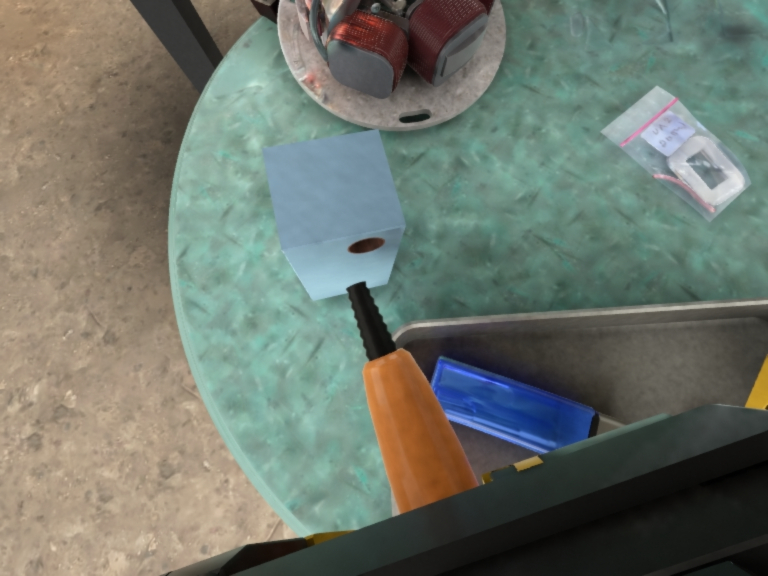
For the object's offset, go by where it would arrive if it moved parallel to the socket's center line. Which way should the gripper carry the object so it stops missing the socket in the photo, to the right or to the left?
It should carry it to the right.
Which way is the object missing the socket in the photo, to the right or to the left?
It's missing it to the left.
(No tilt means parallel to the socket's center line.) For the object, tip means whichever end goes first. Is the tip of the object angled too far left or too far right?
Too far left
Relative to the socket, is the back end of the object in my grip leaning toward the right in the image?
Yes
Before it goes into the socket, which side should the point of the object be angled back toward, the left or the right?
It should be angled back toward the right.
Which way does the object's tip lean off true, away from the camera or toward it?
Toward
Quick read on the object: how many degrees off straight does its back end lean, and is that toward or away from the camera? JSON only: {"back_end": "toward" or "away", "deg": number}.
{"back_end": "away", "deg": 4.0}
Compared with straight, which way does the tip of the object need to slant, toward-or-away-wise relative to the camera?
Away from the camera
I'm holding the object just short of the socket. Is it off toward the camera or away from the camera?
It's off toward the camera.
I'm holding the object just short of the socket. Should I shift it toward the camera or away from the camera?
I should shift it away from the camera.
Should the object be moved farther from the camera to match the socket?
Yes
